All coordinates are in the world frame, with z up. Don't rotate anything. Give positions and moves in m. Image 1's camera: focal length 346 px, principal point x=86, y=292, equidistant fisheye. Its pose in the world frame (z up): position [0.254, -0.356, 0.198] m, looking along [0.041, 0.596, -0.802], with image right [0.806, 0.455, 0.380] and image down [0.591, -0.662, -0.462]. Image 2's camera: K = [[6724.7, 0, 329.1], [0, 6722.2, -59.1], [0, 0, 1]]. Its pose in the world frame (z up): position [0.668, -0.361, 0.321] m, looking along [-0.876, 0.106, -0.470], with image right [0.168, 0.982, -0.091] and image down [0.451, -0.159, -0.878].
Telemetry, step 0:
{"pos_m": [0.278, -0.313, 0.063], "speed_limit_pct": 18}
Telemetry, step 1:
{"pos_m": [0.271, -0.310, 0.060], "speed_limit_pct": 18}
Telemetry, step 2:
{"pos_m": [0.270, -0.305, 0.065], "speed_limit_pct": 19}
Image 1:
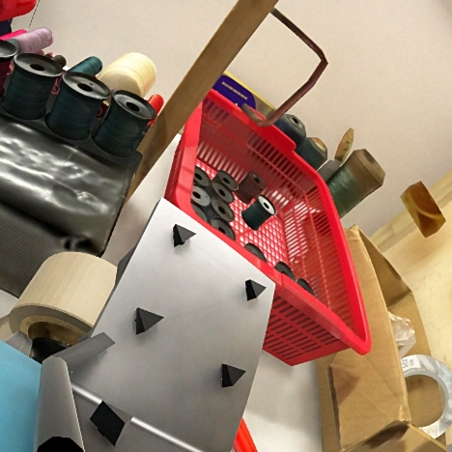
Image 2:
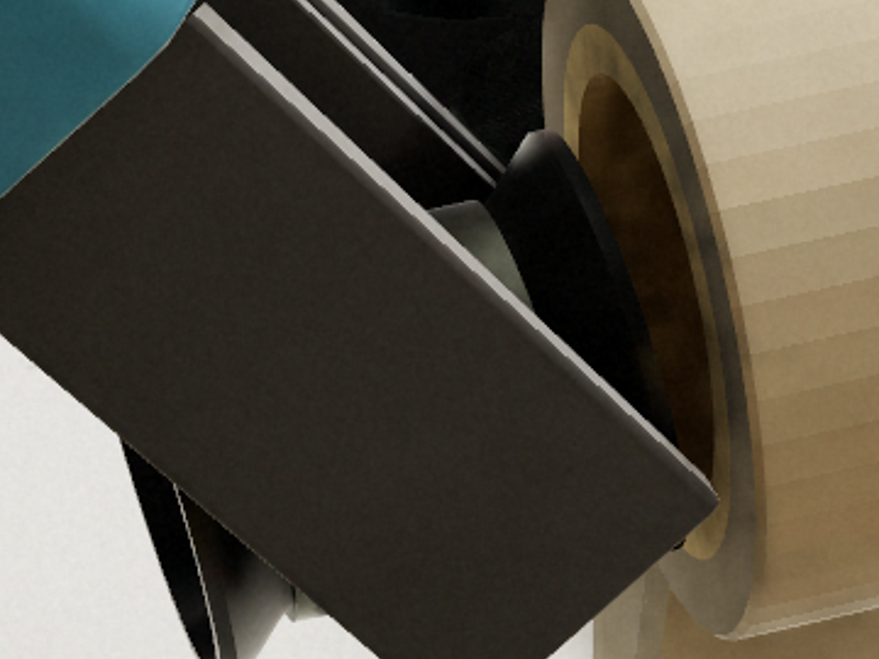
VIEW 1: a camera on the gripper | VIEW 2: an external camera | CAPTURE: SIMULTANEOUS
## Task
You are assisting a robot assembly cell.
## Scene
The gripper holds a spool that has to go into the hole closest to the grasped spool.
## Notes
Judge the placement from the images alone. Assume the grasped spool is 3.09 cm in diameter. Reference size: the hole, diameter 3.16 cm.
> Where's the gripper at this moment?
[0.270, -0.305, 0.065]

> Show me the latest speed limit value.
19%

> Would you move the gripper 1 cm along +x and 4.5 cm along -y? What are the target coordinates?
[0.280, -0.350, 0.065]

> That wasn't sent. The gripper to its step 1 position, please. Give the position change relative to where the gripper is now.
[0.001, -0.005, -0.005]
